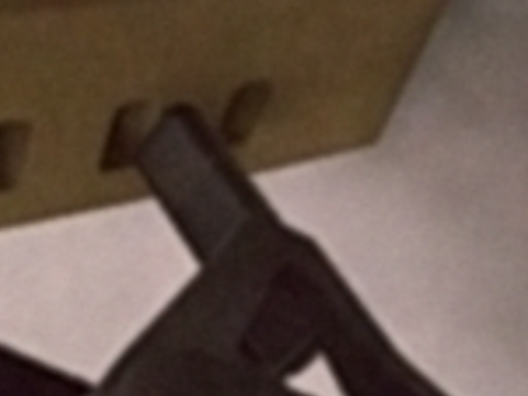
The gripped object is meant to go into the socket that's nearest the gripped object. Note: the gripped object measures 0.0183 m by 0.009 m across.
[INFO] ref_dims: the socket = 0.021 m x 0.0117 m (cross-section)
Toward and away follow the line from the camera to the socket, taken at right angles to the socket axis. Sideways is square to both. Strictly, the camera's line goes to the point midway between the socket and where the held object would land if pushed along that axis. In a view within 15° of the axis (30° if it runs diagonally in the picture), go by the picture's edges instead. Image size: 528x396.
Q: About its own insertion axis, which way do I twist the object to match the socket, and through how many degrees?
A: Counterclockwise, through 26 degrees.
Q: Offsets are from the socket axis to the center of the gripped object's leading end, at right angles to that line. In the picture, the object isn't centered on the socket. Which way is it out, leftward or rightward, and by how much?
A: Rightward, 6.4 mm
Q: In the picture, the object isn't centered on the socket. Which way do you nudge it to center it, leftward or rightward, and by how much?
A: Leftward, 6.4 mm
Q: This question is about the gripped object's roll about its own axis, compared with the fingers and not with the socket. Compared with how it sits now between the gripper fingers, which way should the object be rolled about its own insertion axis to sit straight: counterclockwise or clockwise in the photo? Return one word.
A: counterclockwise
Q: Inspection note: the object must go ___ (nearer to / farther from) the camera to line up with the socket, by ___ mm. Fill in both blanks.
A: Nearer to, 4.6 mm
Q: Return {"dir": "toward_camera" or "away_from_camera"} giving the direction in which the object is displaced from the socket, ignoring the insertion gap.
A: {"dir": "away_from_camera"}
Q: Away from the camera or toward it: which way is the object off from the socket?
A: away
